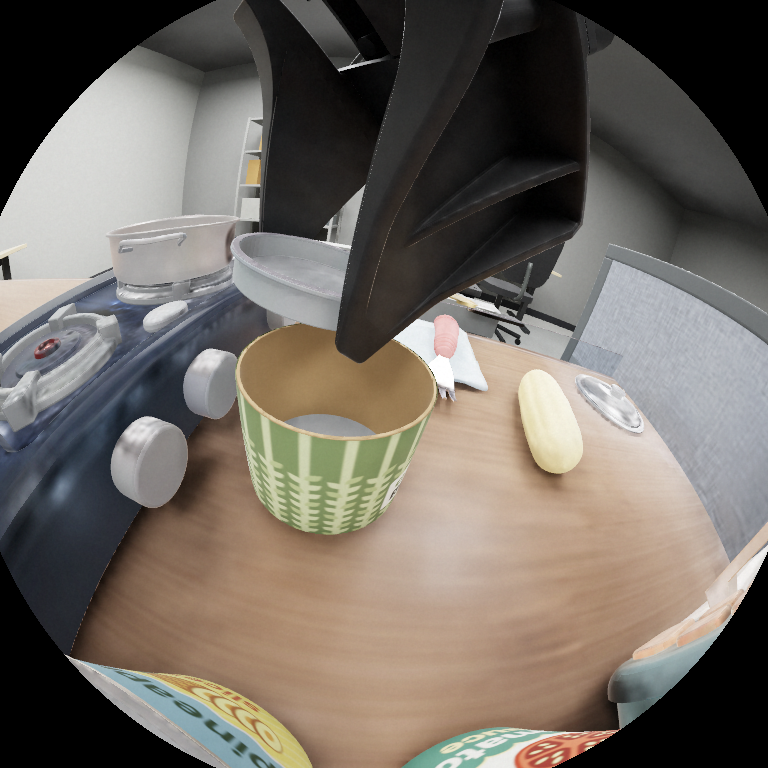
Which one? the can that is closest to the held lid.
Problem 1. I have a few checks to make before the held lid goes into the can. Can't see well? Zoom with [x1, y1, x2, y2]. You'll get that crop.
[100, 170, 500, 570]
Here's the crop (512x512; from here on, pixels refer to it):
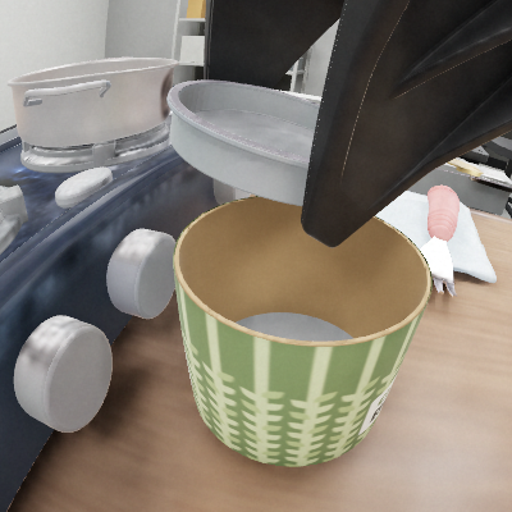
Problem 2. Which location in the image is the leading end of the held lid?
[276, 152]
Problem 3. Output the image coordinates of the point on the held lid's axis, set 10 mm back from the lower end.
[288, 118]
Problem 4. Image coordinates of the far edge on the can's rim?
[306, 197]
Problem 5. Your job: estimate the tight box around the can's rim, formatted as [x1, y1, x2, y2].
[180, 197, 425, 341]
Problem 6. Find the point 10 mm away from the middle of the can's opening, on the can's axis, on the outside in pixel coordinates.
[311, 212]
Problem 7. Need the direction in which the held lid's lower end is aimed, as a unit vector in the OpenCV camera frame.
[-0.39, 0.76, 0.52]
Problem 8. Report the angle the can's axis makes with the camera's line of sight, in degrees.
58°
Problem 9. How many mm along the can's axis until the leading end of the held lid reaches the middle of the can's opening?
16.2 mm
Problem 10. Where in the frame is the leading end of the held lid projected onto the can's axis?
[315, 187]
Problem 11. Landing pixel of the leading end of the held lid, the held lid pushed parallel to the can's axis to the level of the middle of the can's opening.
[270, 205]
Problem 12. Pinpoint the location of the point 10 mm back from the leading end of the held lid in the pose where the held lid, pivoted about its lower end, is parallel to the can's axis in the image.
[281, 117]
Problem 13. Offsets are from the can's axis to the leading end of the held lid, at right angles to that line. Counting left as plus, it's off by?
10.5 mm
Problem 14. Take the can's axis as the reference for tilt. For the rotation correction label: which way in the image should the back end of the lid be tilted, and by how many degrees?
Left, 11°
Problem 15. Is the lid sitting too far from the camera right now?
Yes
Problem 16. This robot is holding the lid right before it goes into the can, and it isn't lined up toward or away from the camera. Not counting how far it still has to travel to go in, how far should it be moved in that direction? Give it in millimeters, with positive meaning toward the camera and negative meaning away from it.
+21.8 mm
